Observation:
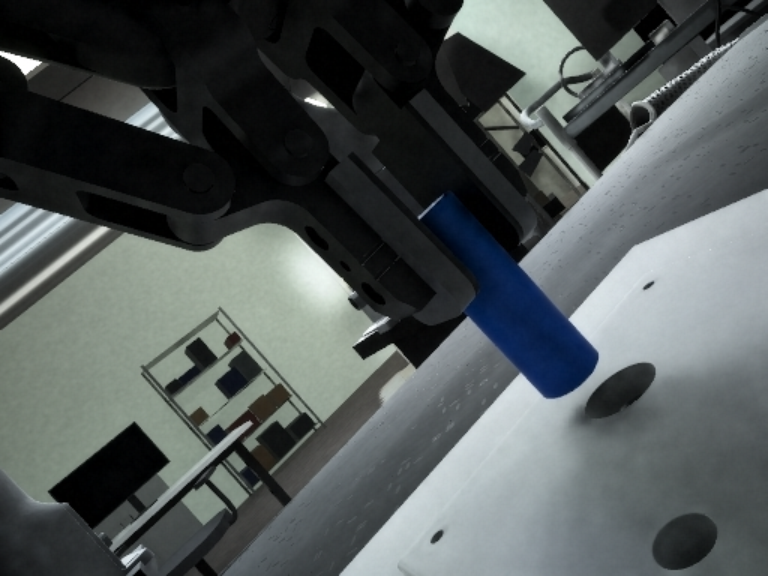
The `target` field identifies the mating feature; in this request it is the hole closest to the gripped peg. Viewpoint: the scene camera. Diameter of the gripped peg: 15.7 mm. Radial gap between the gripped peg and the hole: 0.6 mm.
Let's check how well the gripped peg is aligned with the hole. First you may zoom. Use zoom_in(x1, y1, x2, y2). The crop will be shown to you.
zoom_in(380, 150, 710, 480)
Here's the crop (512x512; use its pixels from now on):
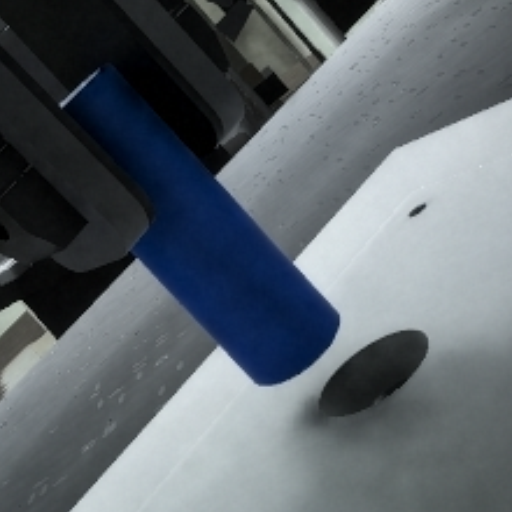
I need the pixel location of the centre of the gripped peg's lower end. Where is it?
(296, 348)
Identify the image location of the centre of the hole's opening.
(371, 371)
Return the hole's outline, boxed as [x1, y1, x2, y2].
[319, 329, 427, 416]
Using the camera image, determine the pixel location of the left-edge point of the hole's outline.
(320, 410)
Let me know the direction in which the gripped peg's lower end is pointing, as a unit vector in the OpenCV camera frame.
[0.69, 0.72, 0.09]
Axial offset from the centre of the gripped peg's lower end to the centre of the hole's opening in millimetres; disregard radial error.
6.8 mm
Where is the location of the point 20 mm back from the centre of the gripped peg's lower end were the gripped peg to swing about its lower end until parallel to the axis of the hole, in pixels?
(206, 245)
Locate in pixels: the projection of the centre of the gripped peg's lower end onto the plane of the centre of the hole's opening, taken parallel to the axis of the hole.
(327, 383)
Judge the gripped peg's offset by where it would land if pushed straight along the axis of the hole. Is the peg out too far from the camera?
Yes
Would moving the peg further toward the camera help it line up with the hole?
Yes
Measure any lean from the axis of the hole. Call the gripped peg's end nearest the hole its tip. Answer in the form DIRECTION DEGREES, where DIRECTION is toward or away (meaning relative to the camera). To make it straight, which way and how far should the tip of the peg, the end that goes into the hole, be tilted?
toward 4.2
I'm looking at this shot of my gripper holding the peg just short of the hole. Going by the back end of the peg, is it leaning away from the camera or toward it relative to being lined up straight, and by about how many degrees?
Toward the camera, 4.2°
